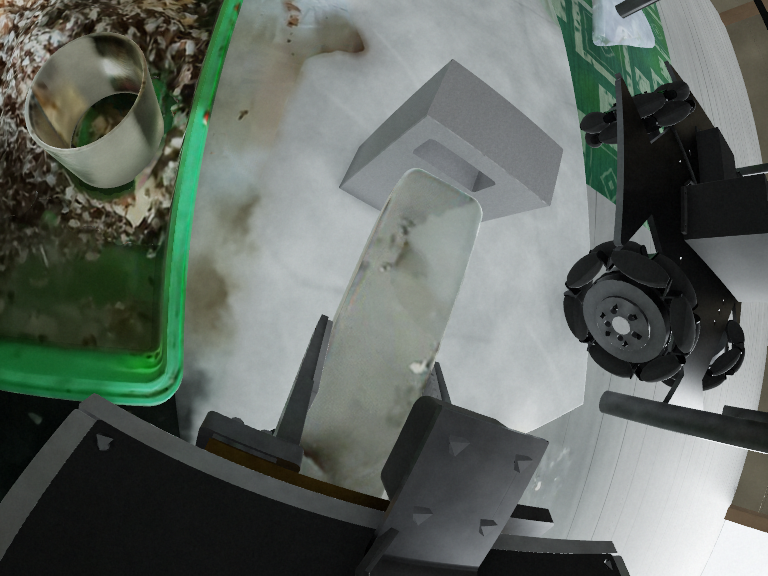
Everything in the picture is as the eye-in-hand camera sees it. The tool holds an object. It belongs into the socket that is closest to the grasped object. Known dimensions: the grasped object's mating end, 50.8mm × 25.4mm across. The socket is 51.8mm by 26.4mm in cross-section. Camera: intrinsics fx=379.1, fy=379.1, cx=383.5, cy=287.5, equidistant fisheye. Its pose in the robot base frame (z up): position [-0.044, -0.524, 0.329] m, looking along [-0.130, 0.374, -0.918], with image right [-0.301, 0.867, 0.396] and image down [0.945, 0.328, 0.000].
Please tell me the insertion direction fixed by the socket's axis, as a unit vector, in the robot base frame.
[-1.00, 0.09, 0.00]
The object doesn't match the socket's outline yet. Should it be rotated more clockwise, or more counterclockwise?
It should be rotated more clockwise.
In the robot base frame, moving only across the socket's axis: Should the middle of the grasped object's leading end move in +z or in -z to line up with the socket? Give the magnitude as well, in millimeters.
10 mm -z
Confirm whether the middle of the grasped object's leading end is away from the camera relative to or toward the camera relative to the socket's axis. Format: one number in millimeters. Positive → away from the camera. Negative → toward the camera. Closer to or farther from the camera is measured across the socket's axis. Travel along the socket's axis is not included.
-12
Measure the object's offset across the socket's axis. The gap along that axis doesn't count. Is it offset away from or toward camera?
Toward
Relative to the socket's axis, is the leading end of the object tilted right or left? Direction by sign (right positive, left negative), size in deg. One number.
-1
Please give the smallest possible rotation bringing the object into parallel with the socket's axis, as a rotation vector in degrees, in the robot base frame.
[1, 7, 2]
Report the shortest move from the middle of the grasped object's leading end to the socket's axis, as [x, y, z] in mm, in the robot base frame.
[0.7, 7.4, -10.4]
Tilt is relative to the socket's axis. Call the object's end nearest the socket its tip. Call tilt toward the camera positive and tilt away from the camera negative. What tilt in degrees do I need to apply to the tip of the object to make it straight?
+7°
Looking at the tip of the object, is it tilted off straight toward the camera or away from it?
Away
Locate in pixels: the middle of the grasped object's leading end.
(440, 191)
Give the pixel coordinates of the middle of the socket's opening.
(454, 167)
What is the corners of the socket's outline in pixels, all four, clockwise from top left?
(410, 151), (431, 137), (498, 184), (473, 192)
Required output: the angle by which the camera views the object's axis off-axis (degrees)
57
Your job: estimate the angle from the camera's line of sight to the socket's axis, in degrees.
60
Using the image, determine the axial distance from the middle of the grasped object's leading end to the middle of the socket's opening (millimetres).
26
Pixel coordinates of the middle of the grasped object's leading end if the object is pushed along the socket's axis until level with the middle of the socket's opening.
(454, 156)
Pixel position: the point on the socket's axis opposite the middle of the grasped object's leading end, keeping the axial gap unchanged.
(440, 201)
